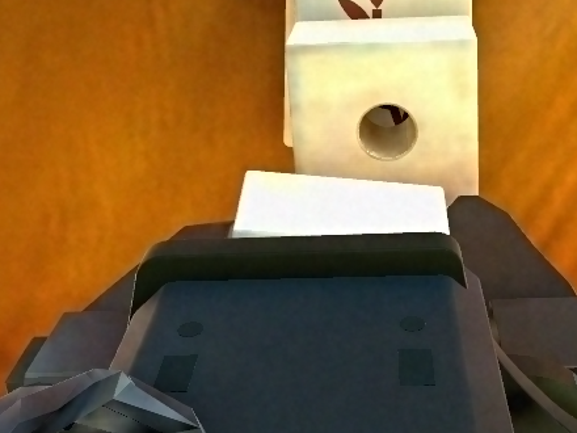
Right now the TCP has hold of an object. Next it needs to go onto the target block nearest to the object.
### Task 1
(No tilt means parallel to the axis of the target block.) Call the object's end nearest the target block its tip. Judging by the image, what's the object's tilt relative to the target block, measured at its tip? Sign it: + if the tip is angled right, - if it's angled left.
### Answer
-2°
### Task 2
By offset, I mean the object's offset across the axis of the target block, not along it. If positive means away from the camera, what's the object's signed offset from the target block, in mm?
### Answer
+19.7 mm
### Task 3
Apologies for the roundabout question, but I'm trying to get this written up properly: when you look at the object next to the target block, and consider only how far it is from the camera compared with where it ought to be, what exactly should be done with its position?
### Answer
Move it closer to the camera
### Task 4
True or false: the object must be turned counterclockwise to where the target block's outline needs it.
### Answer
True
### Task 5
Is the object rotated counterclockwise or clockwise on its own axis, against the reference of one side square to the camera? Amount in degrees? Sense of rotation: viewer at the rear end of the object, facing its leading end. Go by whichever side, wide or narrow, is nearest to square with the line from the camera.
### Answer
clockwise, 3°
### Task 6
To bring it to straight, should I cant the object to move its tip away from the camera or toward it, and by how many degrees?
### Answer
Tip away from the camera, 10°
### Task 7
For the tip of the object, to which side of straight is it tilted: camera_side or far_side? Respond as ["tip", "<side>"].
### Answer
["tip", "camera_side"]
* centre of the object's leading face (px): (337, 253)
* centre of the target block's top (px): (384, 127)
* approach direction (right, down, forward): [0.01, -0.34, 0.94]
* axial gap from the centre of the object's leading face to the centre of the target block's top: 6.9 mm
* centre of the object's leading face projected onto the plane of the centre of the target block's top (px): (339, 234)
